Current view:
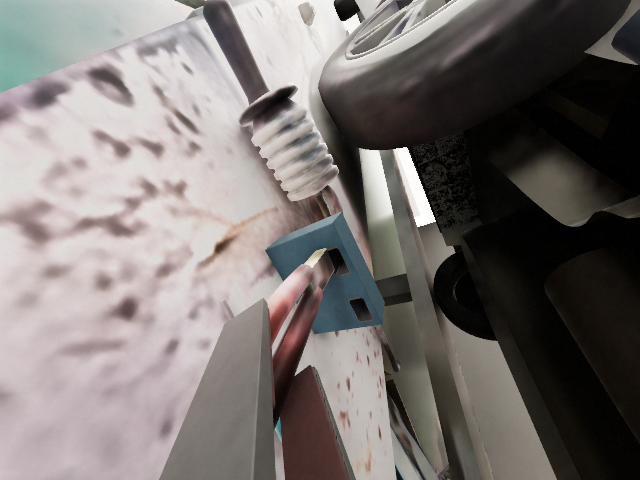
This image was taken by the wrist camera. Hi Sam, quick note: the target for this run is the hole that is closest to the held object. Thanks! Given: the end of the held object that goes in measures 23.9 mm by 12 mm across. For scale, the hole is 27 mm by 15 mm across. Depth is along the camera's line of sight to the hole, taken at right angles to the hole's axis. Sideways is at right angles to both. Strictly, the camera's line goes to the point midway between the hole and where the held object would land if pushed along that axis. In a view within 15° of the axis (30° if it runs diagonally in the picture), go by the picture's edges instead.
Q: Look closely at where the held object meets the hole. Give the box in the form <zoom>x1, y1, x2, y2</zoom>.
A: <zoom>280, 210, 390, 320</zoom>
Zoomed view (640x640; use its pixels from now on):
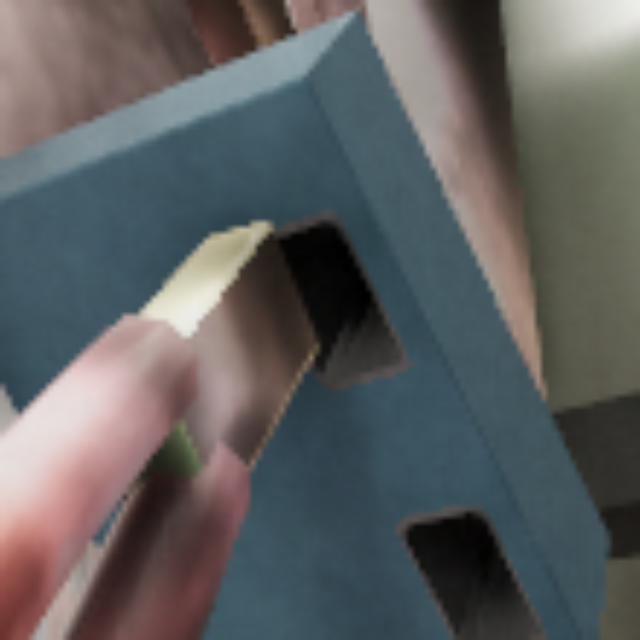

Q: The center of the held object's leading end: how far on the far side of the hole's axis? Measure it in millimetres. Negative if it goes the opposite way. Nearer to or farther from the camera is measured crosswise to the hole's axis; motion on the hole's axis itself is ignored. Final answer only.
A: -3

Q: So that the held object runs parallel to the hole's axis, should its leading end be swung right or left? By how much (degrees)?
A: 2 degrees right

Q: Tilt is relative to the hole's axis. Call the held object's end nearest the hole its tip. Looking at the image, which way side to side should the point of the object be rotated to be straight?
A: Right

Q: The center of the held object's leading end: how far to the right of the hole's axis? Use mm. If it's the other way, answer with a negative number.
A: -11

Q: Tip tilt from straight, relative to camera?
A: 3° away from the camera.

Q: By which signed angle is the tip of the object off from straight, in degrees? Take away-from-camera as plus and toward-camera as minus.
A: +3°

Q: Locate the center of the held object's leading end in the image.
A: (261, 284)

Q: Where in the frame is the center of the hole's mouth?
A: (329, 304)

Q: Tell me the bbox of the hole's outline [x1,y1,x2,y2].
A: [252, 218, 405, 384]

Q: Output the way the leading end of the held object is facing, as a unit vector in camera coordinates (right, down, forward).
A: [0.26, -0.37, 0.89]

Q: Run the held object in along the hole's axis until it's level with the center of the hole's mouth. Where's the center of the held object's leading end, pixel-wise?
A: (278, 257)

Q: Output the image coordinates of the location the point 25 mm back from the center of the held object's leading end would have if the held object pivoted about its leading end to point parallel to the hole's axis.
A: (208, 369)
